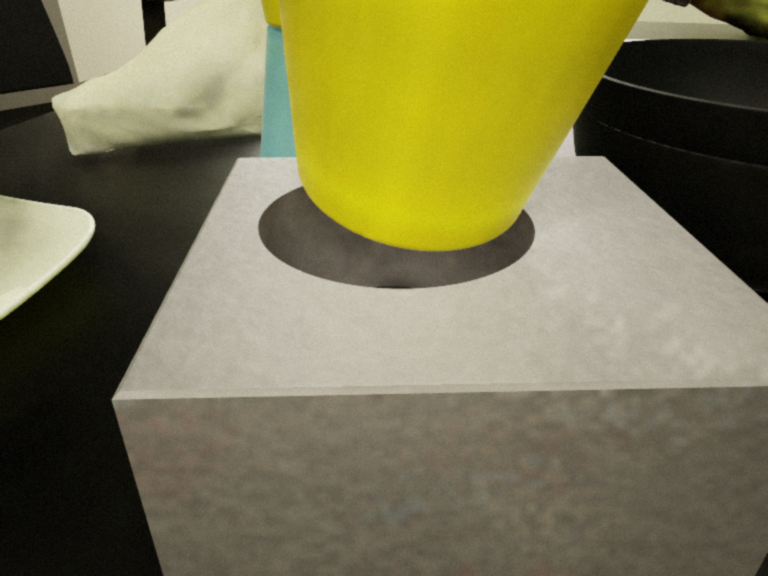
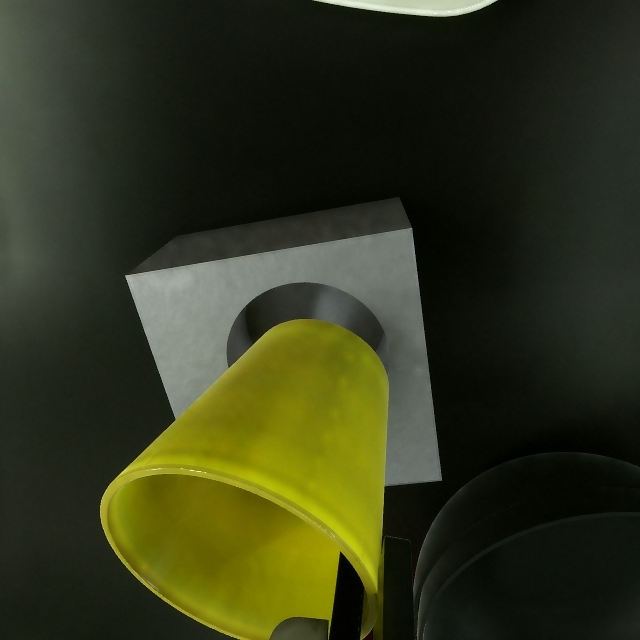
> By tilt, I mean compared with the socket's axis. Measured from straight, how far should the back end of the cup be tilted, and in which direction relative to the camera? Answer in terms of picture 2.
12.1°, toward the camera
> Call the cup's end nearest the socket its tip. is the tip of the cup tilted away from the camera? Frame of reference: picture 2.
no
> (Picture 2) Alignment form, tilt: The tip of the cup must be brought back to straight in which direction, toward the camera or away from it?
The tip must be brought back 12.1° away from the camera.
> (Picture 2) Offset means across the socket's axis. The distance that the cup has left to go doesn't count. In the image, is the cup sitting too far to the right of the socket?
Yes
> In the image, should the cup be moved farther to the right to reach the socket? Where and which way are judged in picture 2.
No
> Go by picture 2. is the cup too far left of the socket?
no
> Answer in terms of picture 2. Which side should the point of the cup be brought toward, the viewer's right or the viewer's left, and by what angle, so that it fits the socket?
The viewer's left, 11.0°
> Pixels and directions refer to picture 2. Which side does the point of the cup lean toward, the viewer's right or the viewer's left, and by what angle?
The viewer's right, 11.0°
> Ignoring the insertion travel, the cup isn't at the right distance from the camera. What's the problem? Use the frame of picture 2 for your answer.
It's too far from the camera.
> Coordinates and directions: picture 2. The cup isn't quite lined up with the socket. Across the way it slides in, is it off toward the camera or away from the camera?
away
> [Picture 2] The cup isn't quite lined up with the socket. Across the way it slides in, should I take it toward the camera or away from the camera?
toward
